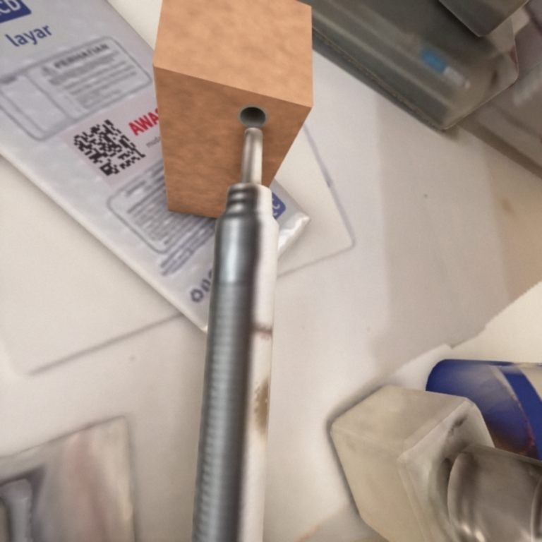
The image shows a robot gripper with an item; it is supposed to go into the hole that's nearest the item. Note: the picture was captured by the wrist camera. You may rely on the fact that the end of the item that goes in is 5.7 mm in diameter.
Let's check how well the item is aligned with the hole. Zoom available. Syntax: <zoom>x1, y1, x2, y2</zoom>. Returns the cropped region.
<zoom>170, 60, 330, 220</zoom>
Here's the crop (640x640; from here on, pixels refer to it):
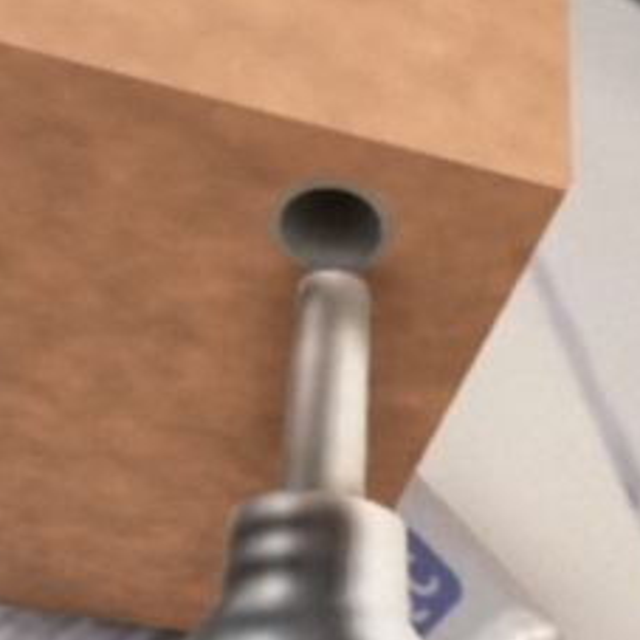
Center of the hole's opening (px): [330, 228]
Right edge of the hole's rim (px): [381, 233]
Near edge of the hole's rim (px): [332, 187]
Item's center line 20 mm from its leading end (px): [316, 568]
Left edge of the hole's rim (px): [279, 224]
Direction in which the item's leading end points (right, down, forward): [0.06, -0.99, 0.11]
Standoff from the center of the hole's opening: 1.1 mm
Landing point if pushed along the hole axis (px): [335, 278]

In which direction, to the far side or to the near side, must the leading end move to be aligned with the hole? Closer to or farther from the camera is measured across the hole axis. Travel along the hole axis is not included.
Near side

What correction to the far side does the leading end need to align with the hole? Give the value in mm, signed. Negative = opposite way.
-4.5

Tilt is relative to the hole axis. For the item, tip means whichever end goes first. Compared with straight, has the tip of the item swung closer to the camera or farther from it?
closer

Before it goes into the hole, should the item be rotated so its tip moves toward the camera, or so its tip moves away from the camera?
It should be rotated so its tip moves away from the camera.

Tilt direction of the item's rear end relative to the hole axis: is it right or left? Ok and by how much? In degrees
Left, 1°
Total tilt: 9°
